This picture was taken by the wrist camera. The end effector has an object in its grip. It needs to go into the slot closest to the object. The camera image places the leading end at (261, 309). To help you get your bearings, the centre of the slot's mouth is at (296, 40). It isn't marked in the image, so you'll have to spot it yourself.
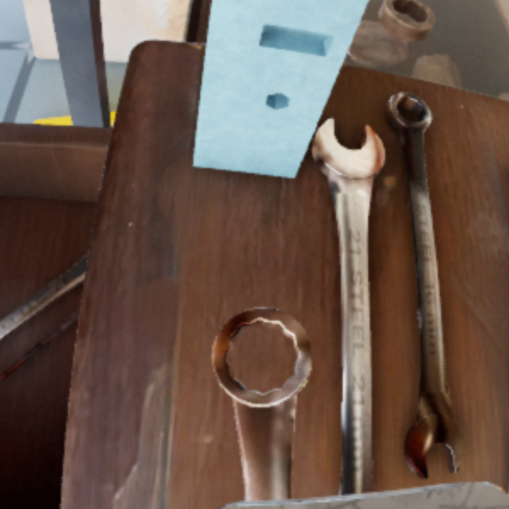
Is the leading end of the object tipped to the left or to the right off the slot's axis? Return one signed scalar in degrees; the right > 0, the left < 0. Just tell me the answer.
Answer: -4
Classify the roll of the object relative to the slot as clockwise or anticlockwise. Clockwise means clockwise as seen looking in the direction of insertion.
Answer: Anticlockwise
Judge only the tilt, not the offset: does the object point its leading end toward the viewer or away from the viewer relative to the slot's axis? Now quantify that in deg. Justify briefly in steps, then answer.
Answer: If it were straight, the object would be seen about 71° from end-on
It's seen about 80° from end-on
Its back end leans 80 - 71 = 9° away from the viewer, so its leading end points toward the viewer
Final answer: Toward, 9 degrees
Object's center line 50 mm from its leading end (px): (267, 474)
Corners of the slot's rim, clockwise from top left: (263, 24), (334, 36), (326, 57), (258, 46)
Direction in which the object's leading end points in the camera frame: [-0.04, -0.97, 0.25]
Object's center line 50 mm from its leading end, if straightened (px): (254, 475)
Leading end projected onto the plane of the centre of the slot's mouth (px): (270, 40)
